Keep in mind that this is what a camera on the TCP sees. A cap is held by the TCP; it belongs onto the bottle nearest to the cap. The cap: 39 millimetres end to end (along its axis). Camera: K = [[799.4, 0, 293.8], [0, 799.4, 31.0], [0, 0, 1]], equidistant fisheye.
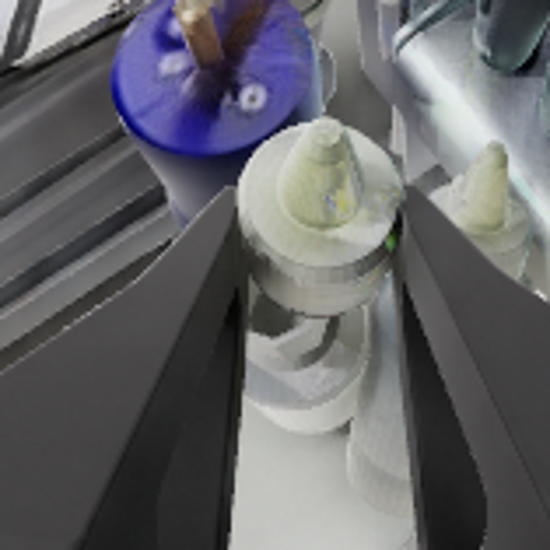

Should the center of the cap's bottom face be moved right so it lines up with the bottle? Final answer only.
No

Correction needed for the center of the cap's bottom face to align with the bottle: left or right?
Left
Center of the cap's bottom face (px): [317, 248]
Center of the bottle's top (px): [271, 298]

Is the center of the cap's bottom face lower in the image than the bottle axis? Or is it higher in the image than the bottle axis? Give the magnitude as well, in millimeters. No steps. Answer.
Higher, 1.8 mm

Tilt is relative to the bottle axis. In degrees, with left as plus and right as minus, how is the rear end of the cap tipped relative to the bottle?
-6.0°

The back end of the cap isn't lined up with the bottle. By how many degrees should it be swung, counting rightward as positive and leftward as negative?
-6.0°
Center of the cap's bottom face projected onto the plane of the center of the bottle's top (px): [330, 287]

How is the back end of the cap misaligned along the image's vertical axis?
Tilted up

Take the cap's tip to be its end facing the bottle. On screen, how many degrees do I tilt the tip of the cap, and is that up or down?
3.2°, up
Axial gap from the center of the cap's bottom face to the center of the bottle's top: 25.3 mm
